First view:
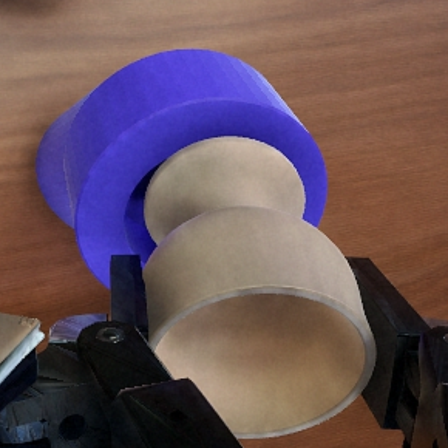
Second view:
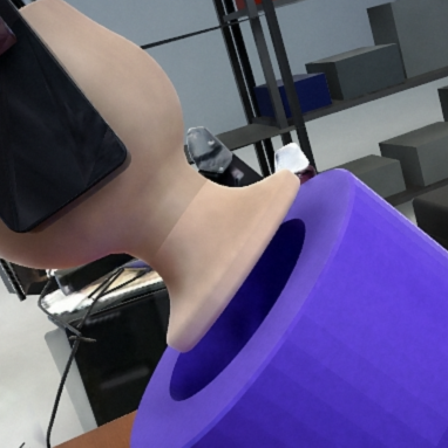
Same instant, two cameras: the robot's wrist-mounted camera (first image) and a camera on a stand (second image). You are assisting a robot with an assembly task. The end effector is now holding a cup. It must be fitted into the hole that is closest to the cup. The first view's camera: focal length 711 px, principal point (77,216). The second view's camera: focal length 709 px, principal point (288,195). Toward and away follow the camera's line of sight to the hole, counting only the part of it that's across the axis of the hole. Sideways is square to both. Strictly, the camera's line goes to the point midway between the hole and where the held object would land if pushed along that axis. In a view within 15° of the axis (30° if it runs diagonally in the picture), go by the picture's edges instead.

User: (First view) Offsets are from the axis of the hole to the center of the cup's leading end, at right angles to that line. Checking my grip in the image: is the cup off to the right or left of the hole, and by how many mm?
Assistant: Right, 6.4 mm
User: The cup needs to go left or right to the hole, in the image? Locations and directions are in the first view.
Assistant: Left
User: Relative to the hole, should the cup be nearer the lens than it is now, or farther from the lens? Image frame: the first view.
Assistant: Farther
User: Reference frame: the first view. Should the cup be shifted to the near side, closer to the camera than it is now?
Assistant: No
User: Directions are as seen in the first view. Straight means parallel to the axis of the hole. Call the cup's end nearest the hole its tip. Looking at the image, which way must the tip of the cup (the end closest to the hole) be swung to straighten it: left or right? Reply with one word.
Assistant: left
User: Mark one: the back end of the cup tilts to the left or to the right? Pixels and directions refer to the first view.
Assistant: left
